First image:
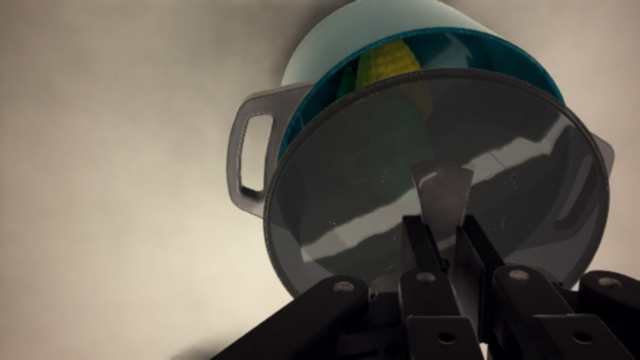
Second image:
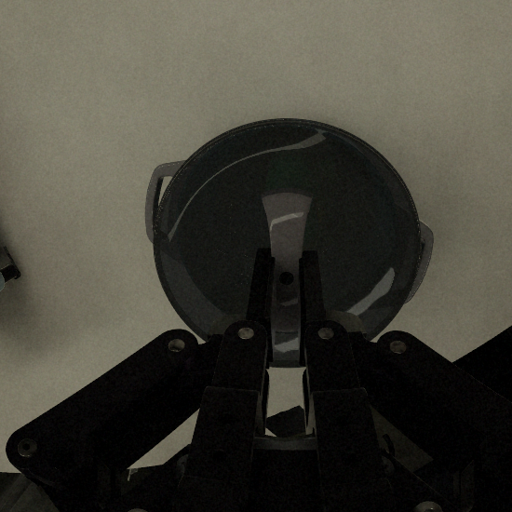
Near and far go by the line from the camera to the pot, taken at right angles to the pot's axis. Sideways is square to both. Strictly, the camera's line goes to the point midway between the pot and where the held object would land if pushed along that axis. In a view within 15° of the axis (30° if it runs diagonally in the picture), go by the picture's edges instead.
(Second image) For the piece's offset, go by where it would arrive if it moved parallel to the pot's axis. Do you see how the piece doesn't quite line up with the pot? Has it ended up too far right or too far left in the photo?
It's ended up too far right.

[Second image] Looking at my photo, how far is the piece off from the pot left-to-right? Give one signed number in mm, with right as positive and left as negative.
+3.9 mm

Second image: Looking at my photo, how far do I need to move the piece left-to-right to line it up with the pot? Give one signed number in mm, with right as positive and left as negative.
-3.9 mm

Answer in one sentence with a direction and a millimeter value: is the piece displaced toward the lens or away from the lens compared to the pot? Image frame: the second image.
It is displaced 4.6 mm toward the lens.

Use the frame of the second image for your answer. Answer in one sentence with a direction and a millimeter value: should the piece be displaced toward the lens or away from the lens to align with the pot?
It should be displaced 4.6 mm away from the lens.

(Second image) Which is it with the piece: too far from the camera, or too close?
Too close to the camera, 4.6 mm.

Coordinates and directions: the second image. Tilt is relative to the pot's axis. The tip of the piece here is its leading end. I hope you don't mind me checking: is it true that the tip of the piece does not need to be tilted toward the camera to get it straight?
No

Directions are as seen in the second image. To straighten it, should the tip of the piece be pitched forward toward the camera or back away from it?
The tip should be pitched forward toward the camera.

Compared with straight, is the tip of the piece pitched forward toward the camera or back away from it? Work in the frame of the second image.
The tip is pitched back away from the camera.

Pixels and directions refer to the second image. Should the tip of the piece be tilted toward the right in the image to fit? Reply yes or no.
yes
